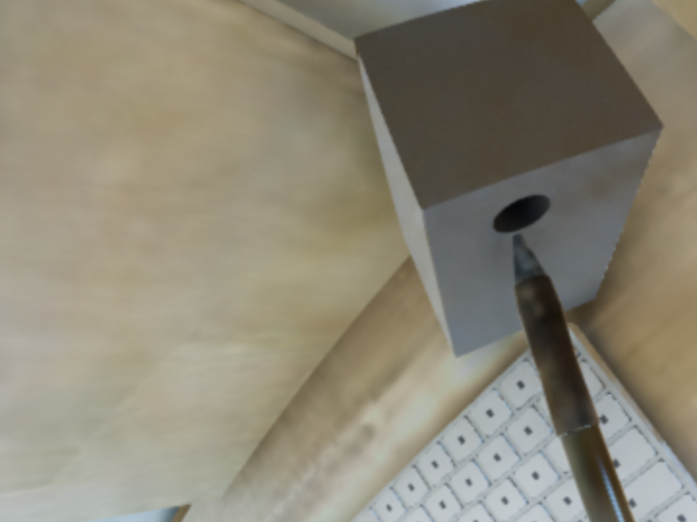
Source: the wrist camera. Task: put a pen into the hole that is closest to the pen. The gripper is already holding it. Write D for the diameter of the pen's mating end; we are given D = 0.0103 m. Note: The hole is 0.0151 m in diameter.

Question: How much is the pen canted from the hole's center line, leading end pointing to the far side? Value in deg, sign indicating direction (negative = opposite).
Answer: -1

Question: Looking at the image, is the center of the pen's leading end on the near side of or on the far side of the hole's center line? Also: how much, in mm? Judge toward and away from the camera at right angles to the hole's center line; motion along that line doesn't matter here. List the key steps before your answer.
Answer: Leading end at (517, 235), hole at (521, 214)
Gap along the axis ≈ 2.1 mm
Pushed straight in, it lands at (513, 228)
Its miss has a component of 8.9 px to the far side
Scale that way ≈ 1.78 px/mm
Offset = 8.9 / 1.78 = 5.0 mm
=> Far side, 5.0 mm

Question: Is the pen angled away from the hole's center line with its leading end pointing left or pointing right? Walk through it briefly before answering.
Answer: Leading end at (517, 235)
50 mm back along its center line: (580, 430)
If it were straight, that would be at (610, 417)
The difference has a component of 31.8 px left
At about 4.41 px/mm, that's 31.8 / 4.41 = 7.2 mm
Its back end leans asin(7.2 / 50) = 8° that way, so its leading end points right
=> Right

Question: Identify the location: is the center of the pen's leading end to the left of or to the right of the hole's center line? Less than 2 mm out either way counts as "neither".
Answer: Left

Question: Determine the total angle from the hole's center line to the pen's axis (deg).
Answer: 8°
